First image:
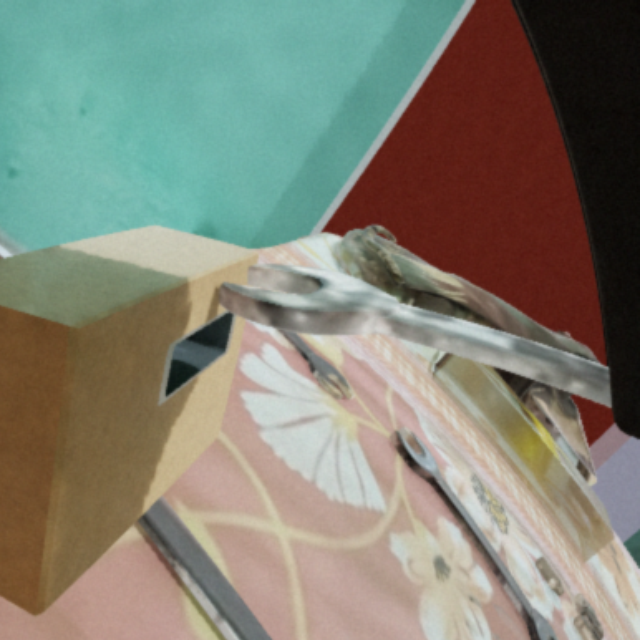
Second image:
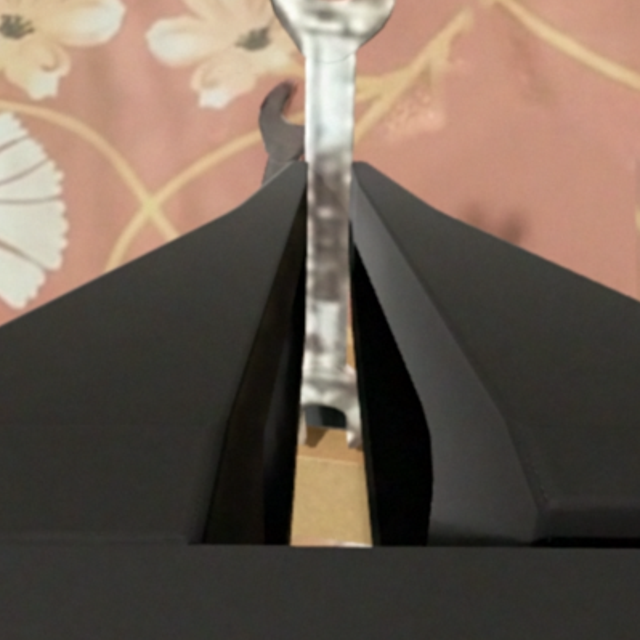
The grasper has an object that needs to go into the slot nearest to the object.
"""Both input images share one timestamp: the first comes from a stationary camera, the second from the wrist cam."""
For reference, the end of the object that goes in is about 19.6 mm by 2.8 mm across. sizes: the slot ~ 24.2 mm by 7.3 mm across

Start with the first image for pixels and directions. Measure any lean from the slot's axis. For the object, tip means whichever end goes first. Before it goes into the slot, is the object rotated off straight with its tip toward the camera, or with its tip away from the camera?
It's rotated with its tip away from the camera.
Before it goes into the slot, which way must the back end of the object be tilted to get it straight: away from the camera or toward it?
The back end must be tilted 9° away from the camera.
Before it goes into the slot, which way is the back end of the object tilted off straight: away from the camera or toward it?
The back end is tilted 9° toward the camera.
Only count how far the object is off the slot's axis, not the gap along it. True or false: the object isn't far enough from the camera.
True
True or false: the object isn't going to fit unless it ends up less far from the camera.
False
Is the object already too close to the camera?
Yes
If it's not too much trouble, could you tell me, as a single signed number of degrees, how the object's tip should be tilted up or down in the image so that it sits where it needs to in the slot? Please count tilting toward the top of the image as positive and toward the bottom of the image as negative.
+5°
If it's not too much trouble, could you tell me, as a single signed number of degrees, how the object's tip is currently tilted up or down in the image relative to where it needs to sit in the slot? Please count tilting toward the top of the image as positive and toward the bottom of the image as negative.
-5°
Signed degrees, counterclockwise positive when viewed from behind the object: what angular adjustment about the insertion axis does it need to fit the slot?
-7
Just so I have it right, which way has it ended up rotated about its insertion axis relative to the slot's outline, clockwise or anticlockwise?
Anticlockwise
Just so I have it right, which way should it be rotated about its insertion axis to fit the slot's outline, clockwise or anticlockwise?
Clockwise
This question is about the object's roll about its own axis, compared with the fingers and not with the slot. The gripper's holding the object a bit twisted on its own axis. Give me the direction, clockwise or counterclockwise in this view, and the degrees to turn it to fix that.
Counterclockwise, 6°
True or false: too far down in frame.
False
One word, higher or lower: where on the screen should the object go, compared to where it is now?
lower
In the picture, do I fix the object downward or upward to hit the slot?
Fix it downward in the picture.
